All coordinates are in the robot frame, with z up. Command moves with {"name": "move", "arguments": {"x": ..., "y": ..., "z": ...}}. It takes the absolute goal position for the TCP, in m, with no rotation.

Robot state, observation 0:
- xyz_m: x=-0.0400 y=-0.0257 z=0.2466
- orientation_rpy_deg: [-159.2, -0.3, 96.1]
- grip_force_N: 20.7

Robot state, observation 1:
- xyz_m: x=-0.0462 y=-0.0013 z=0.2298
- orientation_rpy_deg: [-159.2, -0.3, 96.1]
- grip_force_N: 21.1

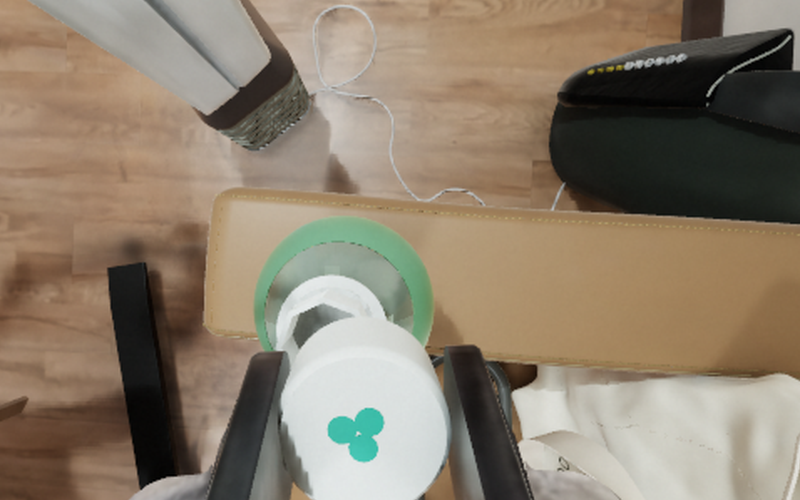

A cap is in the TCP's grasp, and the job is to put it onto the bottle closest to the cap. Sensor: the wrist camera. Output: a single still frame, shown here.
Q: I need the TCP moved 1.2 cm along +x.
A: {"name": "move", "arguments": {"x": -0.0342, "y": -0.0013, "z": 0.2298}}
